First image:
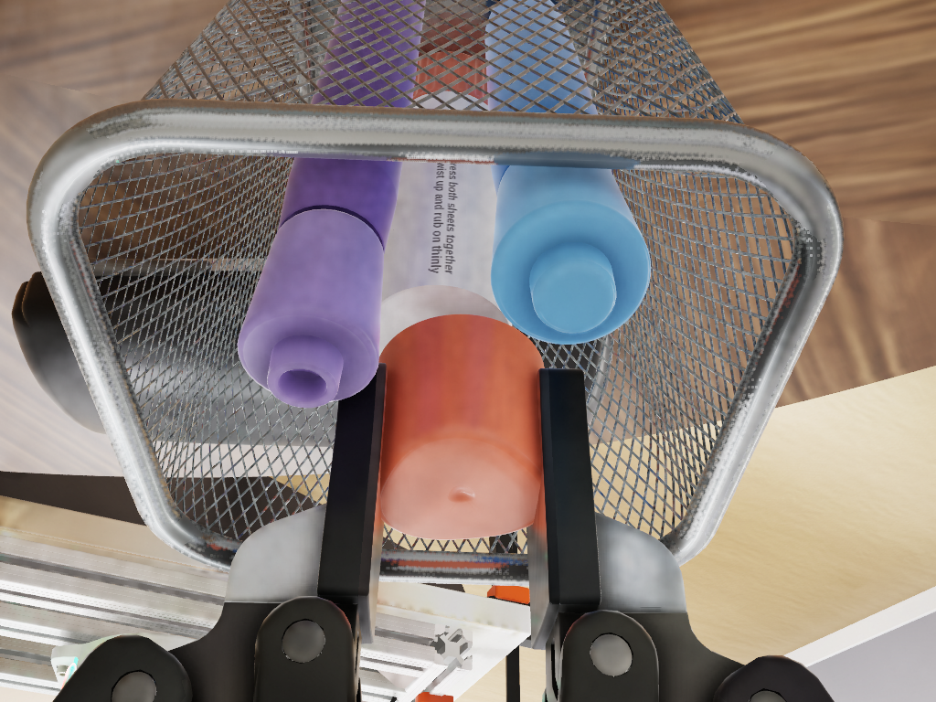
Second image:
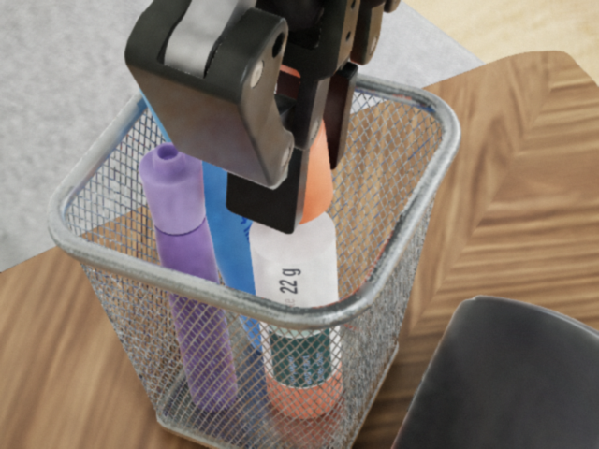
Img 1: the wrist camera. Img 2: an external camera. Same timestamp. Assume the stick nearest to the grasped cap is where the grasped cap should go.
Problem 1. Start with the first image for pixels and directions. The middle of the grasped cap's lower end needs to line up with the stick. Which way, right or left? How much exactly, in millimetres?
Left, 4.0 mm

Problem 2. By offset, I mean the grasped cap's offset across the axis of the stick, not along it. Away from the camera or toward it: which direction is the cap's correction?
Away from the camera.

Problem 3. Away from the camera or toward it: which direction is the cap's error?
Toward the camera.

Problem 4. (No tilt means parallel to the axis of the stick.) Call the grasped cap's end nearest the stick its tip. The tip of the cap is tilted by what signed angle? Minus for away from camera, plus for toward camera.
-2°

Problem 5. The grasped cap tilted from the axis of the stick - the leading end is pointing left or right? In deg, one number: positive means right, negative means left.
-1

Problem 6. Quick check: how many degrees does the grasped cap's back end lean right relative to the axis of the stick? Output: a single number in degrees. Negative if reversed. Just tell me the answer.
+1
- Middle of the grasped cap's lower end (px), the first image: [460, 375]
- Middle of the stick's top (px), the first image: [437, 340]
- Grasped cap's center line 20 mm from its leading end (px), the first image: [461, 471]
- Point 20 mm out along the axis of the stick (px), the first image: [433, 429]
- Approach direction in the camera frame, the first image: [0.01, -0.72, 0.69]
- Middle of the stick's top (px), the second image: [292, 232]
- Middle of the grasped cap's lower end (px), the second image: [286, 195]
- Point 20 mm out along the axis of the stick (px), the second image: [288, 184]
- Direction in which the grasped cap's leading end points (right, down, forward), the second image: [0.08, 0.73, 0.68]
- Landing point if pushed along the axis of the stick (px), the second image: [289, 220]
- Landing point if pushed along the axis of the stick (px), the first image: [461, 329]
